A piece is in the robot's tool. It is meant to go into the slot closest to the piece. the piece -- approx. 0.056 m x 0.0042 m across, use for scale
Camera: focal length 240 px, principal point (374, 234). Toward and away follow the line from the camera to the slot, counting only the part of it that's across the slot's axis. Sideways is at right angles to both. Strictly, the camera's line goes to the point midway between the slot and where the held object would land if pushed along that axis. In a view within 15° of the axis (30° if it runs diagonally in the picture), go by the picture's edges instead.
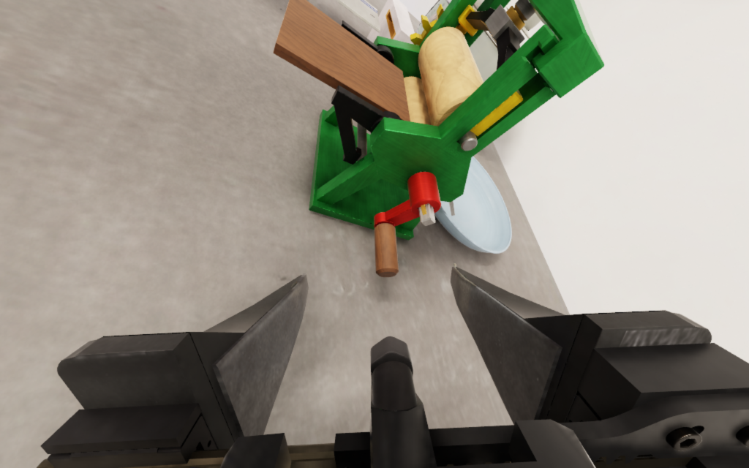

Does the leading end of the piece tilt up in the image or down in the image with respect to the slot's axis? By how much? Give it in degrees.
up, 1.0°

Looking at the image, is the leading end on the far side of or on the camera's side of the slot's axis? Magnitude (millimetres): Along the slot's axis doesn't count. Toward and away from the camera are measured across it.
Hard to tell from this view: probably between 11.0 mm to the camera's side and 7.0 mm to the far side. A closer look or another angle would help.

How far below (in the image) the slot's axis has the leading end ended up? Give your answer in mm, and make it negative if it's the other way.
6.3

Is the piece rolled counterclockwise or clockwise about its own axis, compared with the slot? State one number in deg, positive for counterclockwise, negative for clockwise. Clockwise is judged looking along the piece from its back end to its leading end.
-2.0

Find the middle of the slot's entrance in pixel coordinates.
(390, 24)

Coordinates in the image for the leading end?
(378, 21)

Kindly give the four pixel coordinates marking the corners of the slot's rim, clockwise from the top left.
(389, 11), (394, 32), (391, 37), (386, 17)

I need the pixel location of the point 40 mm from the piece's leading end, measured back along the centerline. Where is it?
(355, 3)

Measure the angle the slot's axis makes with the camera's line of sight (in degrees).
70.0°

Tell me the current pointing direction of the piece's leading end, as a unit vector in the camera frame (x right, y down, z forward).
[0.83, 0.16, 0.54]

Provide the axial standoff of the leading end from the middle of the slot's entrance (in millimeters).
17.8 mm
